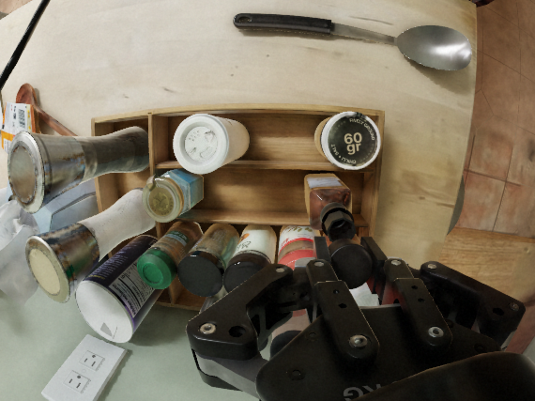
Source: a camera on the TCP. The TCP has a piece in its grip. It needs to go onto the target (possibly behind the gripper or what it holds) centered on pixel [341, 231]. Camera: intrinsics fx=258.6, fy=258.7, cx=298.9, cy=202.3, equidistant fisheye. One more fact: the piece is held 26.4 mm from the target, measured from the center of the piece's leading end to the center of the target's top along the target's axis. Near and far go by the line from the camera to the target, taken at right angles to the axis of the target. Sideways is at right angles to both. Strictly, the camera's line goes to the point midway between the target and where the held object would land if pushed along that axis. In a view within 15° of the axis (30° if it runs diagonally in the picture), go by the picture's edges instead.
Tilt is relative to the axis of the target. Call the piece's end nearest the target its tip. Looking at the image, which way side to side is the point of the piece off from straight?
Left
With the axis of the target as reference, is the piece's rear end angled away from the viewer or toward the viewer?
Toward
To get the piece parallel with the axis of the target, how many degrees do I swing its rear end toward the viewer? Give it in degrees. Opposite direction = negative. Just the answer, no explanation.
-12
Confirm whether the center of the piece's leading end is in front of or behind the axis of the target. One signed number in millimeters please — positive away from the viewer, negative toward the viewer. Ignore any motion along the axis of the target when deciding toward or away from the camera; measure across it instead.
6
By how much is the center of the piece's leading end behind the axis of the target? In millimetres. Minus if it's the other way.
6
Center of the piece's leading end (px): (343, 258)
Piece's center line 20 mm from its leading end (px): (350, 267)
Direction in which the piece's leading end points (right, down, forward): [-0.03, -0.04, 1.00]
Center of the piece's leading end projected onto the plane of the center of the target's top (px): (337, 241)
